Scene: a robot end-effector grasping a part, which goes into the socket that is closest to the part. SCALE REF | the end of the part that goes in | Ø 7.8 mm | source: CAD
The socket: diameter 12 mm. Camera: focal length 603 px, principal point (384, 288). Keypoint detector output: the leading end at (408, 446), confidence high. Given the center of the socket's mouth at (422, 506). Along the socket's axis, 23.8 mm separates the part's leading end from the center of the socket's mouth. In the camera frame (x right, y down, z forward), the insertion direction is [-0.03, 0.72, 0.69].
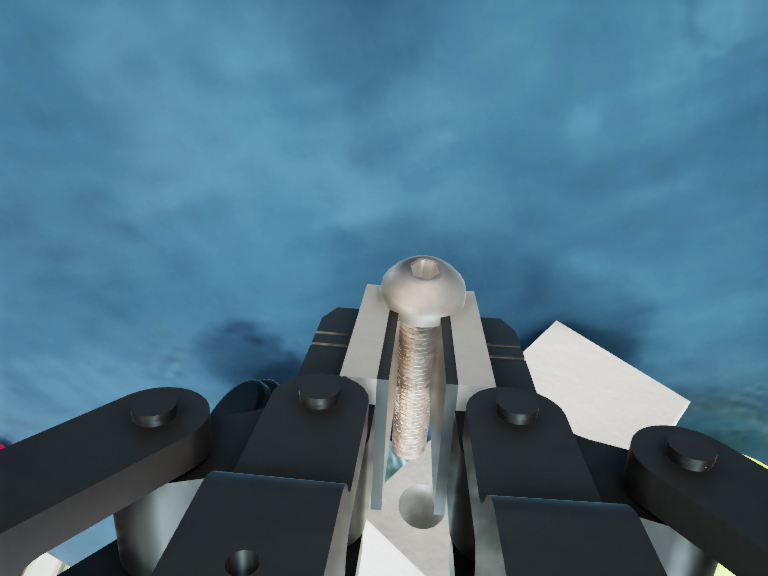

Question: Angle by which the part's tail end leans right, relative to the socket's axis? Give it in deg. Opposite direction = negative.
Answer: -1
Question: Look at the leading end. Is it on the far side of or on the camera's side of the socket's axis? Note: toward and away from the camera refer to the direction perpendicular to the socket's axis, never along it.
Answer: Far side
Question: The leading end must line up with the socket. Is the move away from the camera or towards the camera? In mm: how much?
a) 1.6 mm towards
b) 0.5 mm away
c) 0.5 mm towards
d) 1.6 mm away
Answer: a
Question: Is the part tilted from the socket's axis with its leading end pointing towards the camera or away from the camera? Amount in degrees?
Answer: 0°
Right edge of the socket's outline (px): (445, 509)
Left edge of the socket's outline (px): (398, 502)
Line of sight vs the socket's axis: 27°
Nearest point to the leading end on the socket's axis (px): (429, 456)
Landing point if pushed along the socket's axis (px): (403, 497)
